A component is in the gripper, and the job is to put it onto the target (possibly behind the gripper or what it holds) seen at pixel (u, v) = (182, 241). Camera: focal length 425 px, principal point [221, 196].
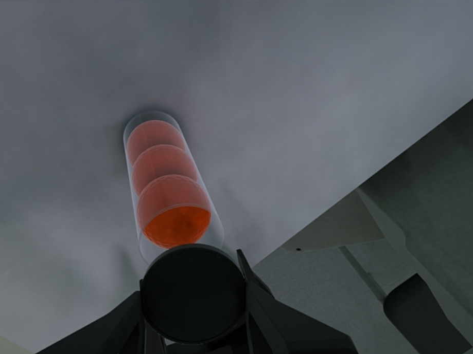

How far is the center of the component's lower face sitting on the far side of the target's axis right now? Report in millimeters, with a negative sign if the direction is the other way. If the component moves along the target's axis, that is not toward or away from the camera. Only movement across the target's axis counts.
-2.6
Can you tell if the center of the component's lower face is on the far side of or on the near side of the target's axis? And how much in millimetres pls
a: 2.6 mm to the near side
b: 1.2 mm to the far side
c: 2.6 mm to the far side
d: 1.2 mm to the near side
a
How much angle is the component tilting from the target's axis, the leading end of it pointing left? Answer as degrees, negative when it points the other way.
-7
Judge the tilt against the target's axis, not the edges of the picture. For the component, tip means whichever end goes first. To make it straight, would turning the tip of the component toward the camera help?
Yes
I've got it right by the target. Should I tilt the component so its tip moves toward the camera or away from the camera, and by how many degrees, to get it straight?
Tip toward the camera, 19°
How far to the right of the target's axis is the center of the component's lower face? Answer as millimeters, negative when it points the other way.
-1.5
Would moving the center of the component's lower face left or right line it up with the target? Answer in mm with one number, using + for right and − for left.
1.5
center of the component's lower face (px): [193, 292]
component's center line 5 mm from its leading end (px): [193, 298]
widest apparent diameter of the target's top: 88 px
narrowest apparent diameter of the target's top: 68 px
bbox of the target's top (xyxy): [138, 205, 225, 274]
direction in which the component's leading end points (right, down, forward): [-0.07, -0.26, 0.96]
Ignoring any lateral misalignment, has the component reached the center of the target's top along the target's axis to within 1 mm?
no
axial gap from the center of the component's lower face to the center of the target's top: 40.3 mm
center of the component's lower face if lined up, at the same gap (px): [198, 295]
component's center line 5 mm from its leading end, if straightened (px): [196, 300]
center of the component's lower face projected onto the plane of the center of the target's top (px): [178, 238]
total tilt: 20°
